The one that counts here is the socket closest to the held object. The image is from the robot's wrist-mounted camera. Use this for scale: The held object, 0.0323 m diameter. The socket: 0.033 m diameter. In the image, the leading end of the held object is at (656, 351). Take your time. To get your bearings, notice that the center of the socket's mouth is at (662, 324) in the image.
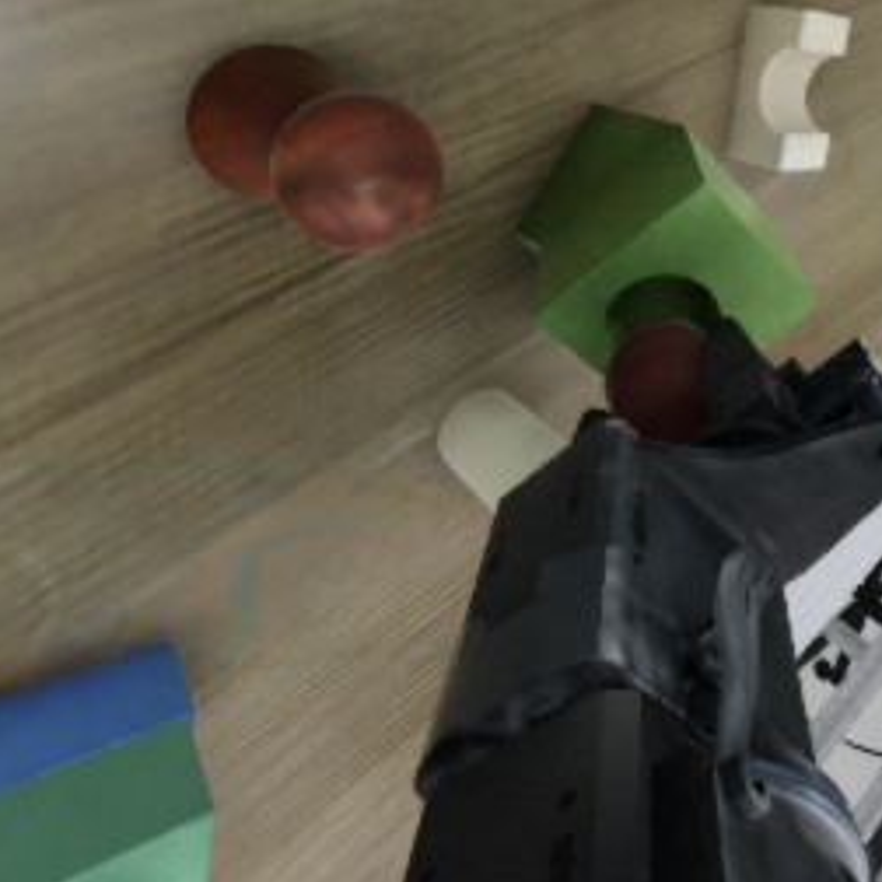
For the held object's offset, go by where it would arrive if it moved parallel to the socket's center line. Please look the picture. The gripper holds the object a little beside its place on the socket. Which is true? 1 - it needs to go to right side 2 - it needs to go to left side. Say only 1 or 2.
1

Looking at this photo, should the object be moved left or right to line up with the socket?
It should be moved right.

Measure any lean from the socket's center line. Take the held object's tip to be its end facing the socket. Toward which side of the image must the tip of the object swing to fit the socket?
Right

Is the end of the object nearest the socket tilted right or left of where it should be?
left

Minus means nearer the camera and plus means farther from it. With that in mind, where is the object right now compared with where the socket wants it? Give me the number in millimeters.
+3 mm

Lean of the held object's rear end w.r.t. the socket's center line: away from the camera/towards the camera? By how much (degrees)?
away, 6°

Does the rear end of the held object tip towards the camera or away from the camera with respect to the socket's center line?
away

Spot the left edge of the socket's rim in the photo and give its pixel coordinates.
(603, 334)

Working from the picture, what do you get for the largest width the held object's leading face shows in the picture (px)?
97 px

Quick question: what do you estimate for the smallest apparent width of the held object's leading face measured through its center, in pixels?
69 px

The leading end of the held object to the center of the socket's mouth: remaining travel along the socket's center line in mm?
7 mm

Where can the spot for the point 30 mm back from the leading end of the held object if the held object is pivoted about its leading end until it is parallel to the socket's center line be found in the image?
(668, 430)

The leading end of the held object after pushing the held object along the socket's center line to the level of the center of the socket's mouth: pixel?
(654, 335)
